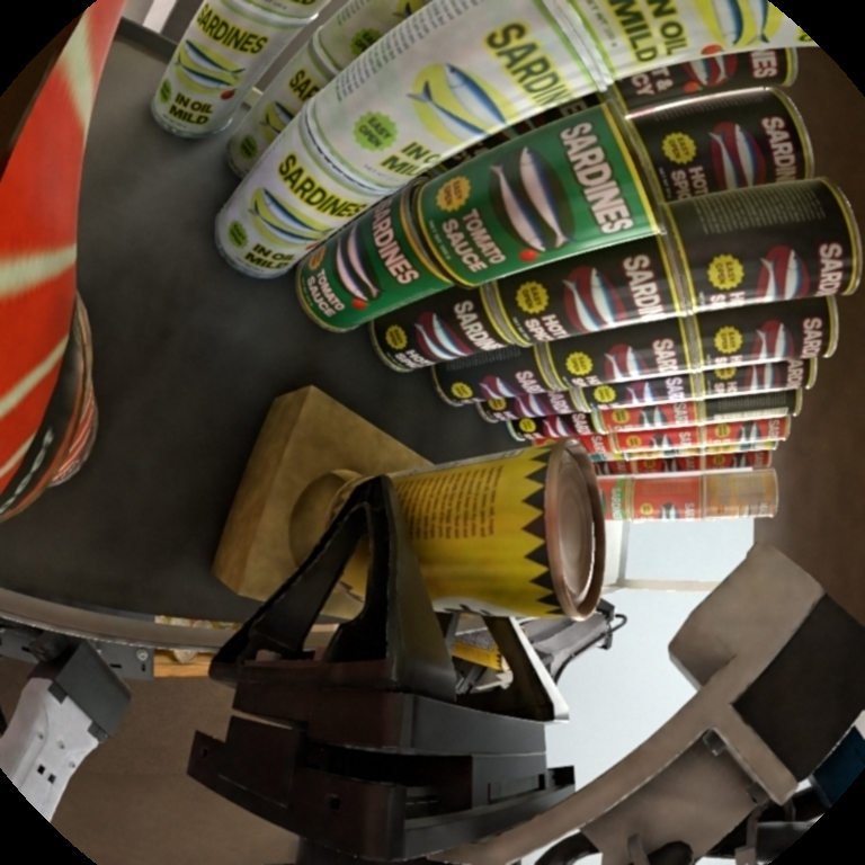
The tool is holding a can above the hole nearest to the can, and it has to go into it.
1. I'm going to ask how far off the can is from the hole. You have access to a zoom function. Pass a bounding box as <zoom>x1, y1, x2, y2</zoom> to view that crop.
<zoom>180, 330, 640, 790</zoom>
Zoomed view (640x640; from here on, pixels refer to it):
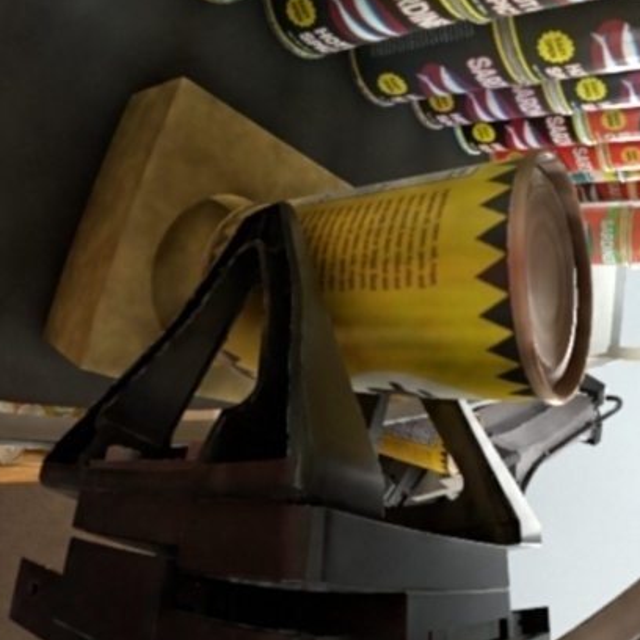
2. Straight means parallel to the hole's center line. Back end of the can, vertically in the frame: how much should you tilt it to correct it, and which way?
7.8°, down
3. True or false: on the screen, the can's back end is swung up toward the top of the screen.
True
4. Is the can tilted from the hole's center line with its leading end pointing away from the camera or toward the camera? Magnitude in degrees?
Toward, 1.4°
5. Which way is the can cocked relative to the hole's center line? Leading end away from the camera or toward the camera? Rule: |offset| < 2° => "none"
none
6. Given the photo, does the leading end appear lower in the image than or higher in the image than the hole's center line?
Lower
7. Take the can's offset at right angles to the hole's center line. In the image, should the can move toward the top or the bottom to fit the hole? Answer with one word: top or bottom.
top
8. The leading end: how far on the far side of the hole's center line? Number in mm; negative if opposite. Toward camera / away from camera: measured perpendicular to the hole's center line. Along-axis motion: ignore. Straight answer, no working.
4.6
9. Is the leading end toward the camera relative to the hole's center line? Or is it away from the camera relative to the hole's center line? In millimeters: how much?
Away, 4.6 mm
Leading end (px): (269, 292)
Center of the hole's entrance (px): (226, 281)
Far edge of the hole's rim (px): (289, 293)
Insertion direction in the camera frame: [-0.76, 0.08, 0.65]
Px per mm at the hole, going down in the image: 3.1
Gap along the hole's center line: 15.8 mm
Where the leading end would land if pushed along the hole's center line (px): (237, 286)
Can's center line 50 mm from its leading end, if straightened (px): (408, 315)
